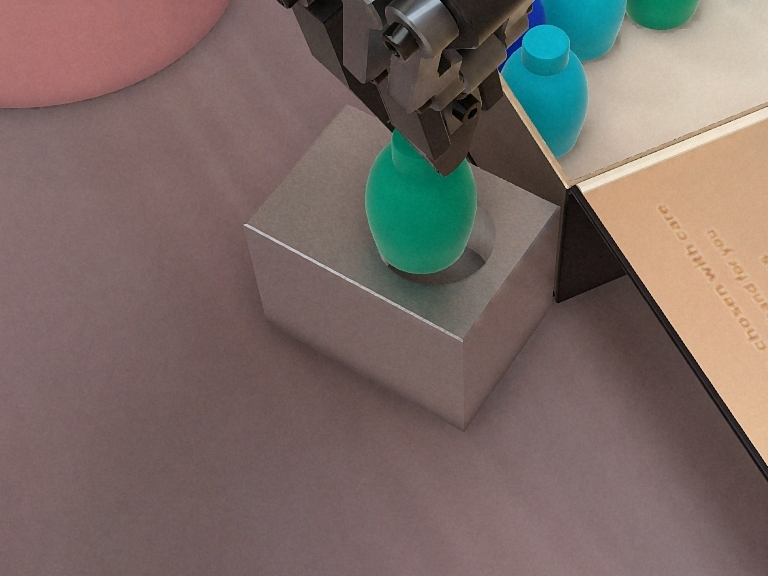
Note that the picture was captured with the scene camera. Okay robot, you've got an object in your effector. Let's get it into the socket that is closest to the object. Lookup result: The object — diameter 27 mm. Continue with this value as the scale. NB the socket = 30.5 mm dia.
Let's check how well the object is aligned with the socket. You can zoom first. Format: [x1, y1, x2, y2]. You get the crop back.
[300, 150, 530, 380]
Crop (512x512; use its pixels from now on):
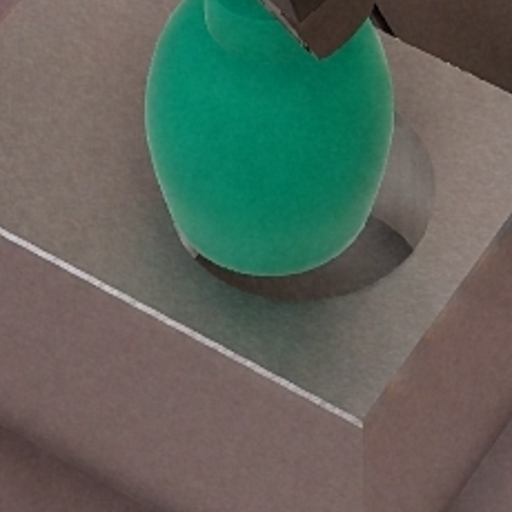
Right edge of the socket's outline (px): (436, 182)

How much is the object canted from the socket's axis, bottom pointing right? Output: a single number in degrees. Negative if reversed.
-1
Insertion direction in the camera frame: [0.05, 0.54, 0.84]
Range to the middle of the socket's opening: 35.5 cm
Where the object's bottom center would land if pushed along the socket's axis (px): (270, 205)
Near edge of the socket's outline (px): (307, 301)
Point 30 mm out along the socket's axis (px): (295, 27)
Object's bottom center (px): (270, 195)
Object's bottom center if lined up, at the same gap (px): (301, 179)
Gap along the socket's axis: 1.9 mm
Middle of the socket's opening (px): (301, 188)
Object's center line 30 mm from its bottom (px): (268, 35)
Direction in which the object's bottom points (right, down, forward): [0.03, 0.53, 0.85]
